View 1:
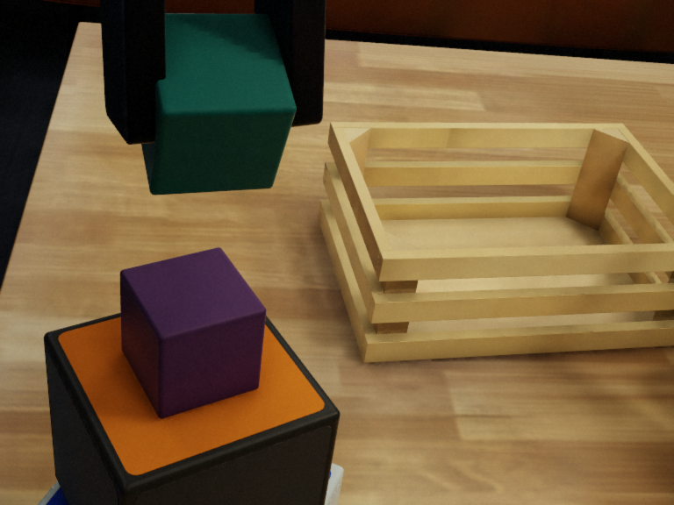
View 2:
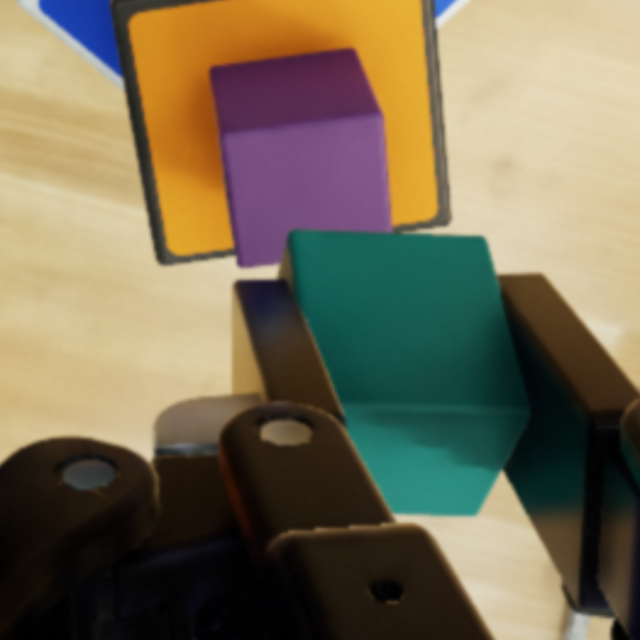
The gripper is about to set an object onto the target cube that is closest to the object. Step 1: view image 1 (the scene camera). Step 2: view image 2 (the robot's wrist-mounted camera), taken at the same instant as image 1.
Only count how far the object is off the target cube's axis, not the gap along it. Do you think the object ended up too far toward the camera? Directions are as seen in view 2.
Yes

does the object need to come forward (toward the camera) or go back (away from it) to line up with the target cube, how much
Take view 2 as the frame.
back, 5 mm

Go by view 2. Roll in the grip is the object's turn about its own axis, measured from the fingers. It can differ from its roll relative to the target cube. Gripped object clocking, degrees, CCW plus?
-5°

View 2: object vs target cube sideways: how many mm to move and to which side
4 mm, left

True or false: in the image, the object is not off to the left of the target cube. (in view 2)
True

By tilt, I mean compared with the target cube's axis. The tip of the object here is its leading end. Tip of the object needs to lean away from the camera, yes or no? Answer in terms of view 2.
Yes

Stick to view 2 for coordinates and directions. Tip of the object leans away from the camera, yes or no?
No

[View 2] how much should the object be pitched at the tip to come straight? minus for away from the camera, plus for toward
-19°

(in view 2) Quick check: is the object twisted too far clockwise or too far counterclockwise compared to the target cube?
clockwise

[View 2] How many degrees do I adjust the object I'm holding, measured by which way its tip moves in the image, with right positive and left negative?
-6°

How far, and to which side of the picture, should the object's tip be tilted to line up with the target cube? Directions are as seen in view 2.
6° to the left

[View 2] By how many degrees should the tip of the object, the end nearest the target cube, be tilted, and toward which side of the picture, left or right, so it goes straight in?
6° to the left
